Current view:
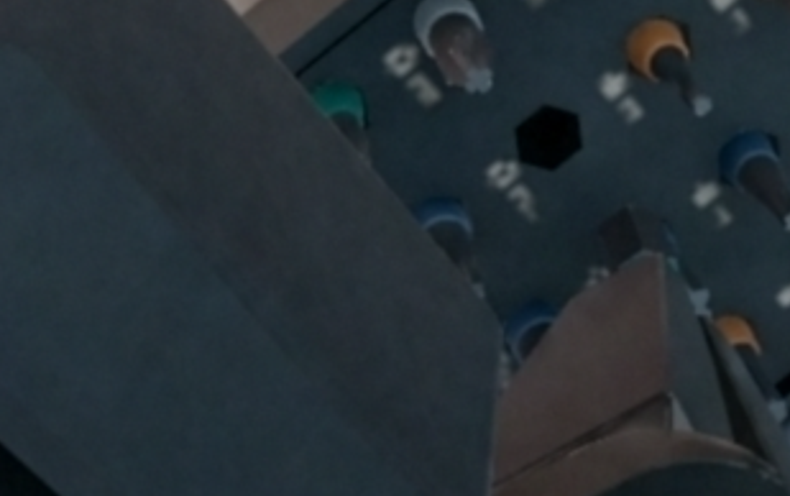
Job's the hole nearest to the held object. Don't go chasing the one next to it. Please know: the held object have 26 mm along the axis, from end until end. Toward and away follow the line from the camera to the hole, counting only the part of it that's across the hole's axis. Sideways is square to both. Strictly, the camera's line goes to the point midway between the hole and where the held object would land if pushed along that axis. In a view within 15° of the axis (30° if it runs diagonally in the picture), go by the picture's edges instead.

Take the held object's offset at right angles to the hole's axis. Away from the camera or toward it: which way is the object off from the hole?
away
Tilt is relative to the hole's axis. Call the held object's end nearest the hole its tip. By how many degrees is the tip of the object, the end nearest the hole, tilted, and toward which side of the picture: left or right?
7° to the right
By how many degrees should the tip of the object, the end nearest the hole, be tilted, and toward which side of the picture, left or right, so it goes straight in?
7° to the left
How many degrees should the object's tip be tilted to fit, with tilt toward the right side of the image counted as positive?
-7°
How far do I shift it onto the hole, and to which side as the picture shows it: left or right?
1.9 mm to the left
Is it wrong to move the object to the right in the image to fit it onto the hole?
Yes
